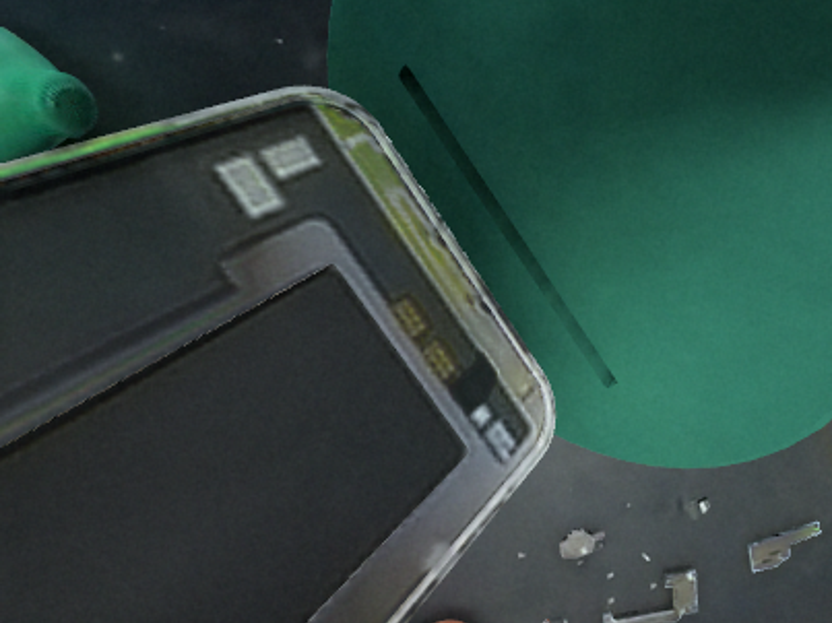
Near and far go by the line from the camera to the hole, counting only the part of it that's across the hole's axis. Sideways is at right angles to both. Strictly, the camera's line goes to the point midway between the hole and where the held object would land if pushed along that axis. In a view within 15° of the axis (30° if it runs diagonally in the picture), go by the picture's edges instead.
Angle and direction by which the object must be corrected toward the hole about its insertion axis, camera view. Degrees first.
2.3° counterclockwise
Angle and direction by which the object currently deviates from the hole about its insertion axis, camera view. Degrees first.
2.3° clockwise
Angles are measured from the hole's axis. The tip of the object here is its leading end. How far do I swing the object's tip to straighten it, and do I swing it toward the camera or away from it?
6.7°, away from the camera
